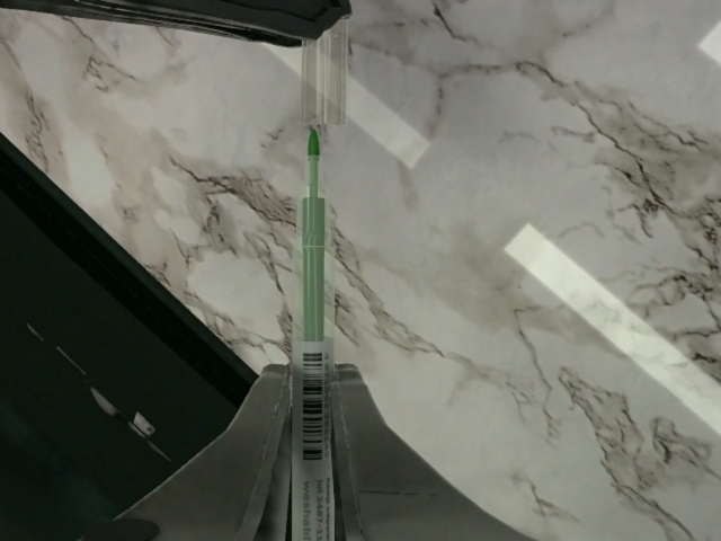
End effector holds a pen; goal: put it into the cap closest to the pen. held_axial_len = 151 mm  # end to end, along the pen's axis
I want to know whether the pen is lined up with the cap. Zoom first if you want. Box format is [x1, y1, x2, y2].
[250, 70, 400, 220]
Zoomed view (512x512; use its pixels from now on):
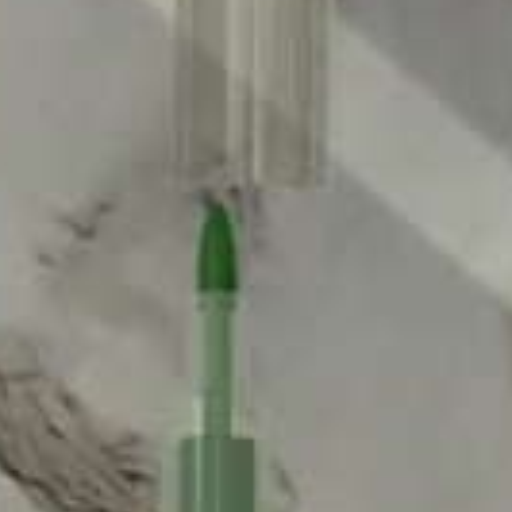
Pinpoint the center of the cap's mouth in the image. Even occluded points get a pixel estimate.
[249, 186]
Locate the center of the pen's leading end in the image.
[217, 201]
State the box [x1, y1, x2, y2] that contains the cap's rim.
[184, 184, 313, 188]
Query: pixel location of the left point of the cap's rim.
[183, 184]
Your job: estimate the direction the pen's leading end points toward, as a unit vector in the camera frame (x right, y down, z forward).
[0.00, -1.00, -0.03]
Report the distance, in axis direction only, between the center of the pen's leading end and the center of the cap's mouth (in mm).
1.0 mm
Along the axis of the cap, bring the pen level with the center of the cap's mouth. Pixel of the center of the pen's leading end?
[217, 185]
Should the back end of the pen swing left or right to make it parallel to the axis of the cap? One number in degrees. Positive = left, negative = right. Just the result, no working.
0.8
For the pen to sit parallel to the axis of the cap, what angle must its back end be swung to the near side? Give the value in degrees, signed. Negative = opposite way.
-10.5
